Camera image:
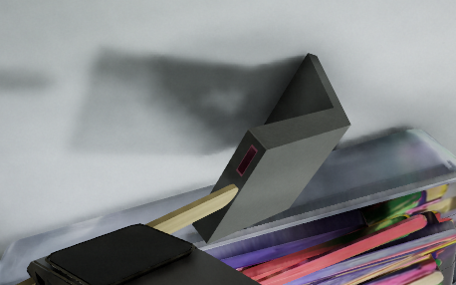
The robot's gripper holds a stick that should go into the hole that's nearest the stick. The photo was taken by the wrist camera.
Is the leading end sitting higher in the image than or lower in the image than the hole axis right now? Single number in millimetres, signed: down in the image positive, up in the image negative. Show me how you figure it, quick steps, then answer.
Leading end at [234, 192], hole at [246, 160]
Gap along the axis ≈ 8.1 mm
Pushed straight in, it lands at [251, 186]
Its miss has a component of 25.8 px down in the image
Scale that way ≈ 3.18 px/mm
Offset = 25.8 / 3.18 = 8.1 mm
Answer: +8.1
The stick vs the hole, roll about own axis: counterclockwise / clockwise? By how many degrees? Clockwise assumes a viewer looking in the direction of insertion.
1 degree clockwise
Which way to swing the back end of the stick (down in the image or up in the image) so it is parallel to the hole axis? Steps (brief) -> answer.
Leading end at [234, 192]
20 mm back along its center line: [188, 214]
If it were straight, that would be at [184, 210]
The difference has a component of 5.3 px down in the image
At about 3.61 px/mm, that's 5.3 / 3.61 = 1.5 mm
Its back end leans asin(1.5 / 20) = 4° that way, so its leading end points up in the image
Answer: up
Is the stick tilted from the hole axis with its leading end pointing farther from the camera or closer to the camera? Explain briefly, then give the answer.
If it were straight, the stick would be seen about 47° from end-on
It's seen about 45° from end-on
Its back end leans 47 - 45 = 2° closer to the camera, so its leading end points farther from the camera
Answer: farther
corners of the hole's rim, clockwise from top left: [251, 146], [256, 152], [242, 174], [237, 169]
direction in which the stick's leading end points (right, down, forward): [0.62, -0.26, 0.74]
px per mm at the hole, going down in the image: 3.2
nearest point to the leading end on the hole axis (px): [228, 166]
